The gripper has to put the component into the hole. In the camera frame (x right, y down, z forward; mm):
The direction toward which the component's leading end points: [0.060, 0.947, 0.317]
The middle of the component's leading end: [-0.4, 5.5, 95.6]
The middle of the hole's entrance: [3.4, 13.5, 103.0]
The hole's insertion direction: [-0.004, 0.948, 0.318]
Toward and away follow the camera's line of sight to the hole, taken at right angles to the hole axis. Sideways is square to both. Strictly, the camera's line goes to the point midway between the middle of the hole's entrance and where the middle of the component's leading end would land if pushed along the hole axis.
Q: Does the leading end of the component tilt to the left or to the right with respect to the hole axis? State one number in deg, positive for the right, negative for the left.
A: 3.7
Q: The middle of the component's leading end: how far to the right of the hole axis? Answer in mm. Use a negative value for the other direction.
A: -4
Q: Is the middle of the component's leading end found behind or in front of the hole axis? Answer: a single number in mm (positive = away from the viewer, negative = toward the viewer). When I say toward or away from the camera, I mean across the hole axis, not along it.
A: -5
